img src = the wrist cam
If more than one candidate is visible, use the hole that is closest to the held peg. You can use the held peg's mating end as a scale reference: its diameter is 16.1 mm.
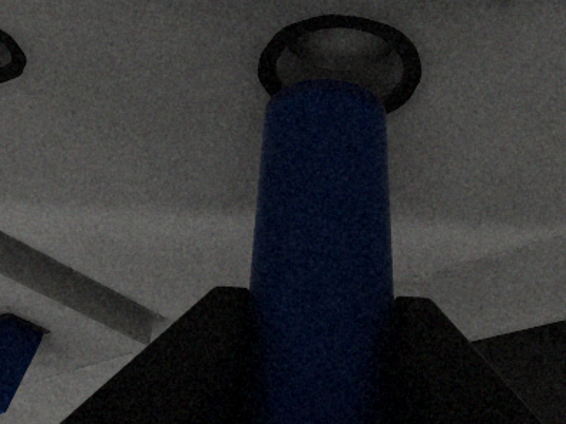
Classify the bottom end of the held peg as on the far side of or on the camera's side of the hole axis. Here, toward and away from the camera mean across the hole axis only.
Far side
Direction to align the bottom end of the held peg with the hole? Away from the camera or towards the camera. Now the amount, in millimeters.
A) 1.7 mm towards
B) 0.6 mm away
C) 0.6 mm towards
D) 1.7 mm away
A
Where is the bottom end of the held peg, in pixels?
[325, 115]
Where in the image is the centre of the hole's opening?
[339, 72]
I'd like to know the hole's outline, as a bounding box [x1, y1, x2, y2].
[275, 28, 403, 112]
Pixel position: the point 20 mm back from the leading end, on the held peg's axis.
[321, 251]
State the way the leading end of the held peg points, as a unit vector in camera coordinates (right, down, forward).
[0.06, -0.76, 0.64]
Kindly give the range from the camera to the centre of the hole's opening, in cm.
10.7 cm
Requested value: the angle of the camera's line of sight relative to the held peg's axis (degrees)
52
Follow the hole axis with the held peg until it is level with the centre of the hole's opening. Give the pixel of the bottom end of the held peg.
[326, 80]
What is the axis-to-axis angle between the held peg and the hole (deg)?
1
